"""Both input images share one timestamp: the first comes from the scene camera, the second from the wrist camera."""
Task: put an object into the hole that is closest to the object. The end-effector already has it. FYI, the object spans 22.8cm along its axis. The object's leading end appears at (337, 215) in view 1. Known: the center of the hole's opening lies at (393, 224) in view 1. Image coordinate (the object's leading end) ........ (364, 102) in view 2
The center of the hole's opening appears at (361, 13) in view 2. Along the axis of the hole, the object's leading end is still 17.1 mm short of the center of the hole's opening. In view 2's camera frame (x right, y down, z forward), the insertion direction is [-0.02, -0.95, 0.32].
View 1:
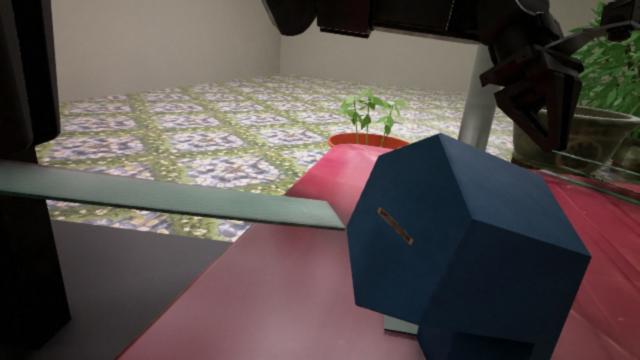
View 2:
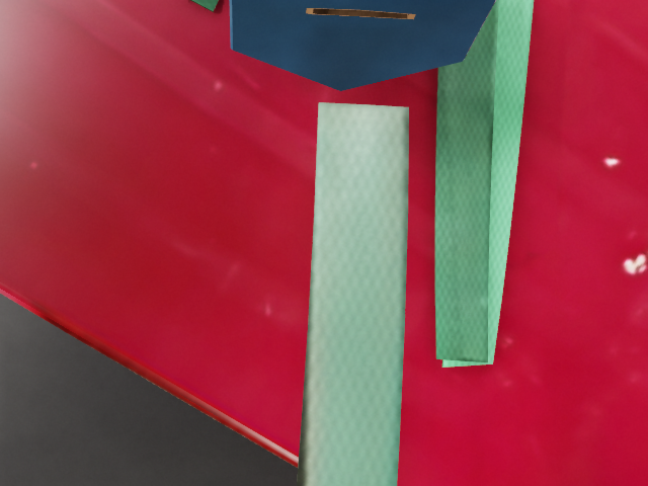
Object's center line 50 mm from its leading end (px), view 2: (343, 395)
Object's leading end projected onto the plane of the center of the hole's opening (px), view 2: (360, 19)
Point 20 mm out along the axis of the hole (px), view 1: (329, 206)
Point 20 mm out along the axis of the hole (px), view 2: (365, 112)
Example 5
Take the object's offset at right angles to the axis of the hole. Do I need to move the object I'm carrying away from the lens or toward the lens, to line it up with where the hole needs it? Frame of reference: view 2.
I need to move it toward the lens.
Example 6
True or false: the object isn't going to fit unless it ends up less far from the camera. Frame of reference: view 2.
True
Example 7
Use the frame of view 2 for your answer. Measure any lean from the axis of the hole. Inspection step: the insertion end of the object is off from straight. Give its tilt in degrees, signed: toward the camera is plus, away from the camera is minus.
8°
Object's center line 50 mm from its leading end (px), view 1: (122, 186)
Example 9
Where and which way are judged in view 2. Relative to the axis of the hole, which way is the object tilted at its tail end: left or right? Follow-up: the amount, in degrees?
Left, 6°
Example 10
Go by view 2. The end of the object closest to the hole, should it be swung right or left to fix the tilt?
It should be swung left.
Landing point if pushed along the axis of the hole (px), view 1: (391, 229)
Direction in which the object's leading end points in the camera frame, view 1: [0.95, 0.15, 0.26]
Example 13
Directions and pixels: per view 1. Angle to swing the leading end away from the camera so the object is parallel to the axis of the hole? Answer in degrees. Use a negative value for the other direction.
7
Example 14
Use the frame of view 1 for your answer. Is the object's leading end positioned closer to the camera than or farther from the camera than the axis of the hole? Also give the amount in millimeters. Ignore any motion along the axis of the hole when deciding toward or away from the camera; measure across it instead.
0 mm
